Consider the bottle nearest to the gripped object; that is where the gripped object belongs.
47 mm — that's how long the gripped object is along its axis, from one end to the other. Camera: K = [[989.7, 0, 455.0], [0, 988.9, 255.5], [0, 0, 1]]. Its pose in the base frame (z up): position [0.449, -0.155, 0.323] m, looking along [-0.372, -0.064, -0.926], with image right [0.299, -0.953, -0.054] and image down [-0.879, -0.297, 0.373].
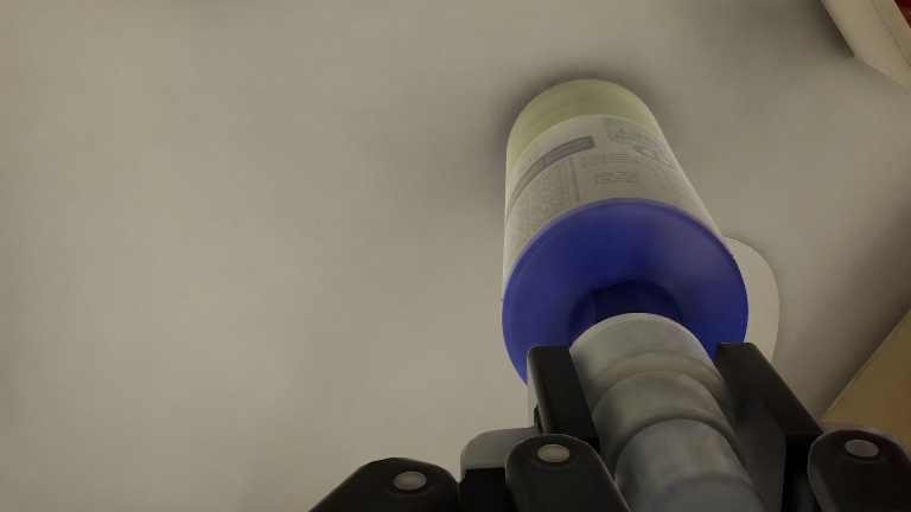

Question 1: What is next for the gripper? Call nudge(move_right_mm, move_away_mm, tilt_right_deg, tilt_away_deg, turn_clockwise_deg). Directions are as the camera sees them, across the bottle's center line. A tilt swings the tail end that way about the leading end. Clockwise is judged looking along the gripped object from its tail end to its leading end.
nudge(0.9, 2.4, -5, 5, 0)
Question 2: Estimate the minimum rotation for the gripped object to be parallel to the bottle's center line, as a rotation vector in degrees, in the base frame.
[-2, -7, 0]
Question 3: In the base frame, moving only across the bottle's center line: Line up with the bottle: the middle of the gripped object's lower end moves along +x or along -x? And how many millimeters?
1.5 mm -x
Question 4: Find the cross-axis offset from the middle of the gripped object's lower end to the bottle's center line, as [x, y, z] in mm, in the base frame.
[-1.5, -2.0, 0.0]
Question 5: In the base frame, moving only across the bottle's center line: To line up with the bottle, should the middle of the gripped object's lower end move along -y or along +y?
-y
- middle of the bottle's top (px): [633, 362]
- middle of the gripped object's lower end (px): [633, 386]
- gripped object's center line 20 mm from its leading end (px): [657, 437]
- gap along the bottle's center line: 12.6 mm
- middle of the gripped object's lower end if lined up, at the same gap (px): [641, 396]
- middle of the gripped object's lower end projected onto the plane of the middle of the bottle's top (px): [626, 352]
